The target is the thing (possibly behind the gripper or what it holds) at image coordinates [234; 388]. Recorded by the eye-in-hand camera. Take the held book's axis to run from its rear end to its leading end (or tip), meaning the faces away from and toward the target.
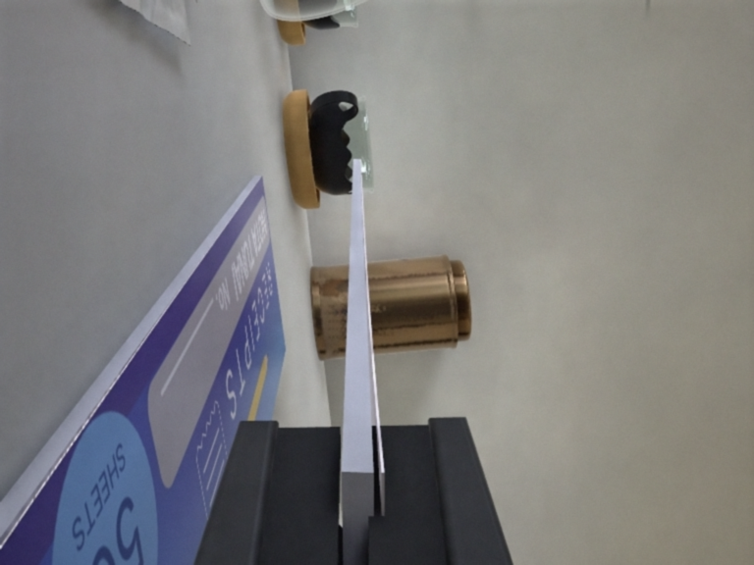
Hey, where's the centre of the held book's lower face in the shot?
[353, 358]

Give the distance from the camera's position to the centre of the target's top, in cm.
23.2 cm

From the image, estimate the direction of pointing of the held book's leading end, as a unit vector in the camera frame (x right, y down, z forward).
[-1.00, 0.01, -0.03]

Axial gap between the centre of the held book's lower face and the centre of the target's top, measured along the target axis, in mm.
38.9 mm

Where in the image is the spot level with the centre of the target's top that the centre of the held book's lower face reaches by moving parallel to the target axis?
[229, 370]

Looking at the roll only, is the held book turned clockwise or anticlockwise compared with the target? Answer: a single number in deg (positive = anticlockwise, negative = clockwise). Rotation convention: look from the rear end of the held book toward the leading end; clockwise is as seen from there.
-1

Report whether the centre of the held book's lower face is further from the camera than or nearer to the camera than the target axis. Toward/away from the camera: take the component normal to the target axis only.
nearer

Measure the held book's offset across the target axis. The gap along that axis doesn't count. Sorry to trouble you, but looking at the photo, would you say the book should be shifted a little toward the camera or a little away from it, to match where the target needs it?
away

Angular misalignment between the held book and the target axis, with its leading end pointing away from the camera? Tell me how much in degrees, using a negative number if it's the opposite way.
-1

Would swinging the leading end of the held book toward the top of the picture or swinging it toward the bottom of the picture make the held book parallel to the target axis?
down

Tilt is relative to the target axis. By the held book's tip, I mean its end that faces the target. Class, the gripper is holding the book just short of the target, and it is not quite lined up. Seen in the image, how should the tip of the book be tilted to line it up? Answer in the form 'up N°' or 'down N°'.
down 5°

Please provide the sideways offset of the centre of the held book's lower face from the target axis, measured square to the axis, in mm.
8.0 mm
